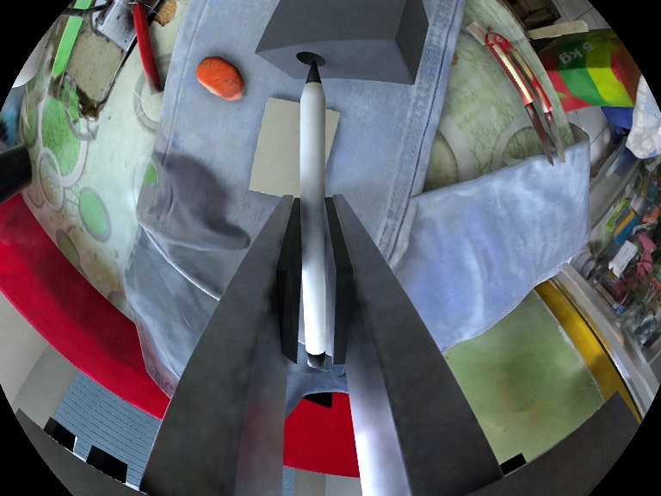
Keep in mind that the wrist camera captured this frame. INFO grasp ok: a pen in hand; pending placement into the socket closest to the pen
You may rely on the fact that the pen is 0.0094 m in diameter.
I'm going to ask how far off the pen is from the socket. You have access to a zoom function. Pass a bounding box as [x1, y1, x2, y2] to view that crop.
[260, 30, 360, 130]
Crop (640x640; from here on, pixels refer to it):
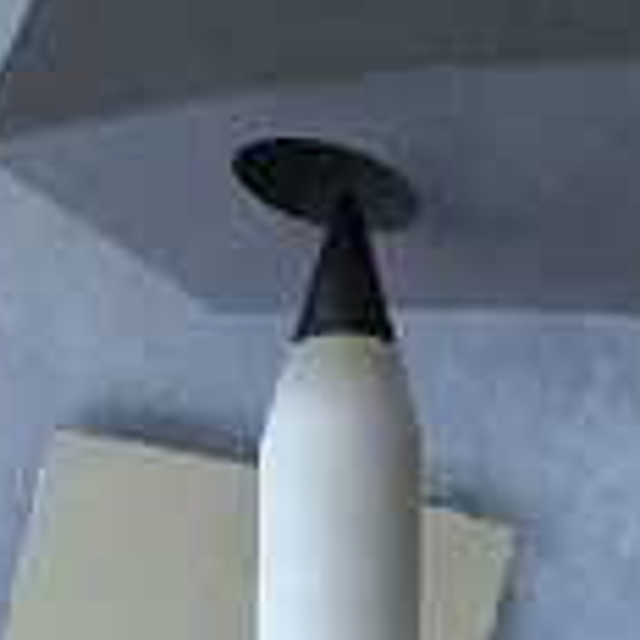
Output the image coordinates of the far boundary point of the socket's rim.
(314, 225)
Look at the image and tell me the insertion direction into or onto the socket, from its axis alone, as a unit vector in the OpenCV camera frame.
[0.28, -0.93, -0.24]
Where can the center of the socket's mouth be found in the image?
(327, 187)
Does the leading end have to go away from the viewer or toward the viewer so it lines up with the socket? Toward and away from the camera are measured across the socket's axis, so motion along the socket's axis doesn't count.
away
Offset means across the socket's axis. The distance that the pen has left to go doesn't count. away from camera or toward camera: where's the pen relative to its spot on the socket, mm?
toward camera, 4.1 mm
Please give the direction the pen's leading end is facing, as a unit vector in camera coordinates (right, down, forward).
[0.00, -0.96, -0.28]
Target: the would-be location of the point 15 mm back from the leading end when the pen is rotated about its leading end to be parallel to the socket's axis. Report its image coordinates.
(273, 389)
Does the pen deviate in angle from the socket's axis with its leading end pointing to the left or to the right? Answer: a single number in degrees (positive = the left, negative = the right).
+16
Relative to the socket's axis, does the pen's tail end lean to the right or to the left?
right
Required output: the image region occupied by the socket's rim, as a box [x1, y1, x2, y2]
[232, 137, 423, 234]
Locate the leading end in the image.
(347, 186)
